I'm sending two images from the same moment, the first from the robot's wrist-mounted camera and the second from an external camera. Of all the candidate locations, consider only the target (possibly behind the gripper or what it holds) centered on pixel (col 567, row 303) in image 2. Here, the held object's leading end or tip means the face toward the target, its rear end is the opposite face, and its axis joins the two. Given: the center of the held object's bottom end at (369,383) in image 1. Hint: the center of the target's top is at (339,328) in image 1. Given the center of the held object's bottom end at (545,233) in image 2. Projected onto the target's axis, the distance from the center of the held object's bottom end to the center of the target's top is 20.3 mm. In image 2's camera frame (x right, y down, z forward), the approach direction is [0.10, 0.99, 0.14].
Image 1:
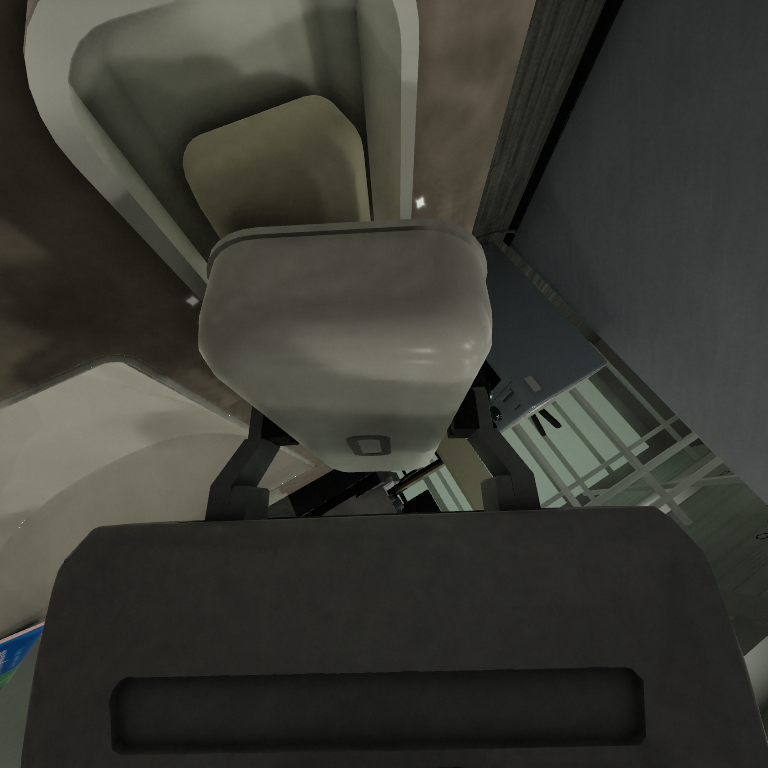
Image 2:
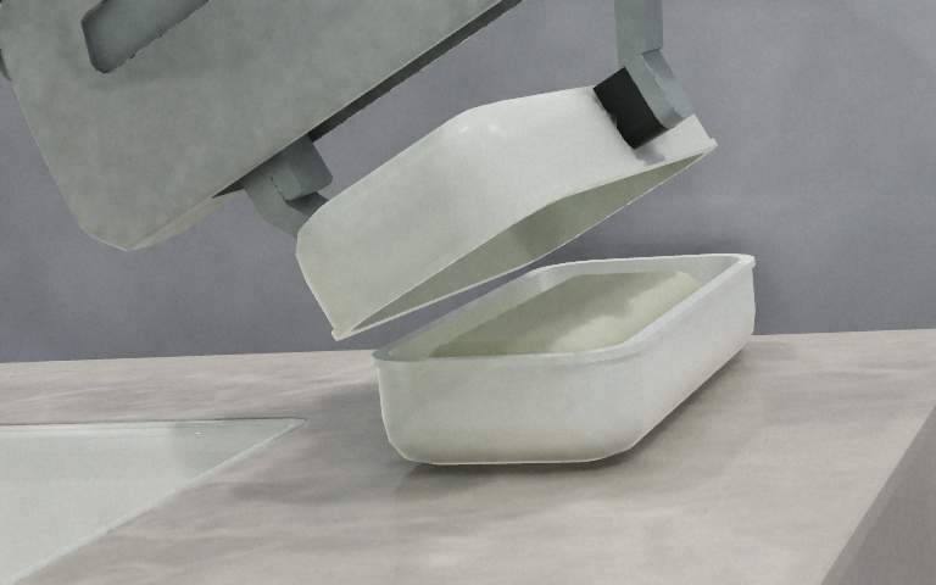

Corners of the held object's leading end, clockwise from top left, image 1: (173,231), (505,213), (429,430), (330,433)
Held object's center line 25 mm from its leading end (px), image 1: (370,441)
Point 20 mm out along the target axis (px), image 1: (362,367)
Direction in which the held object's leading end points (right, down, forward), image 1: [-0.03, -0.91, 0.40]
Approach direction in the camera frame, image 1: [-0.49, -0.80, 0.35]
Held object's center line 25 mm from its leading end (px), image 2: (492,146)
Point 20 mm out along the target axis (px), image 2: (560,225)
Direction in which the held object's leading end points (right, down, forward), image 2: [0.51, 0.86, -0.06]
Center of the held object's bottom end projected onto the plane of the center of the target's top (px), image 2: (552,315)
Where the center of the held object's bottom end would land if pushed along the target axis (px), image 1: (348,347)

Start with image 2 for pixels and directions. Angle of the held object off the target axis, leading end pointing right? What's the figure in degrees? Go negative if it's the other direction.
26

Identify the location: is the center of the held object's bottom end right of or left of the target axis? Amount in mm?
Left, 3.9 mm

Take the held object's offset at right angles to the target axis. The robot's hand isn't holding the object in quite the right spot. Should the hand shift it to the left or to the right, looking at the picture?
It should shift it to the right.

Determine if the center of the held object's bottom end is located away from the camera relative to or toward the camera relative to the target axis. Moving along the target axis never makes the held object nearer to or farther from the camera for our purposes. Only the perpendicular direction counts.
Toward

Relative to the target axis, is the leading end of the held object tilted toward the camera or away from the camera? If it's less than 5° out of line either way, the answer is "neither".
Toward

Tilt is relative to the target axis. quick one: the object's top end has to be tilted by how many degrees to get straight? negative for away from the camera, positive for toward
+11°

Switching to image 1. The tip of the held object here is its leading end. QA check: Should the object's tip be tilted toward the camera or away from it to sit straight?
The tip should be tilted 6° toward the camera.

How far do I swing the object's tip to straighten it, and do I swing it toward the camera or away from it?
6°, toward the camera
